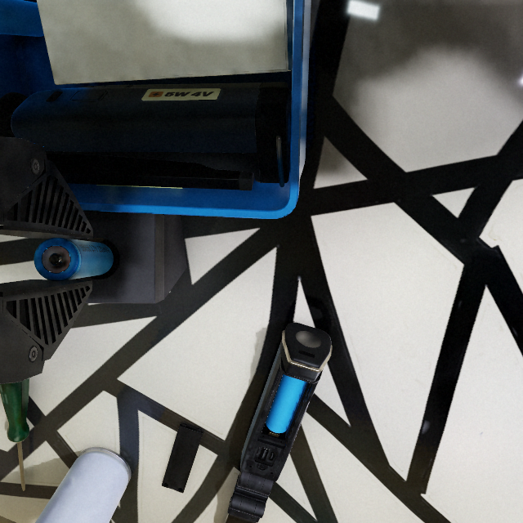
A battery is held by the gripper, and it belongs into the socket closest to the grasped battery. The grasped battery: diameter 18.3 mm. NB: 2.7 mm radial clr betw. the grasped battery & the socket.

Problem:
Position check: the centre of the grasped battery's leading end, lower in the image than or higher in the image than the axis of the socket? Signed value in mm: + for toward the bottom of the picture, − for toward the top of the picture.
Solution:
+0.1
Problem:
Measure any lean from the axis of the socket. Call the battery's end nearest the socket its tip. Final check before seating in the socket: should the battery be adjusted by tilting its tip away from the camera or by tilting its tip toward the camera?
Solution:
It should be adjusted by tilting its tip 4° toward the camera.
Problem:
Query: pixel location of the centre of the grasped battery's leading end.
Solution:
[96, 258]
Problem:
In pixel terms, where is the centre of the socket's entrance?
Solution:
[98, 258]
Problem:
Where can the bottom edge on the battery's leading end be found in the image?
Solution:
[97, 275]
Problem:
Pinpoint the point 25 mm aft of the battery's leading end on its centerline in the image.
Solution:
[84, 258]
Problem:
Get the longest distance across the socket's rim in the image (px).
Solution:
42
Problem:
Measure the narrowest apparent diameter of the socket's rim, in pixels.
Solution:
42
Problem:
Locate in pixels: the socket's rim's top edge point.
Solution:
[98, 237]
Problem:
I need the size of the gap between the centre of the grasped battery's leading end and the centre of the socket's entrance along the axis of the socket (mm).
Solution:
4.3
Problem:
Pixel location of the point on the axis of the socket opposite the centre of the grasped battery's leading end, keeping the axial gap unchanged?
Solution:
[96, 258]
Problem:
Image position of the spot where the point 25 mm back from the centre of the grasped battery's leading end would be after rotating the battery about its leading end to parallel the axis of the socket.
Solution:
[80, 258]
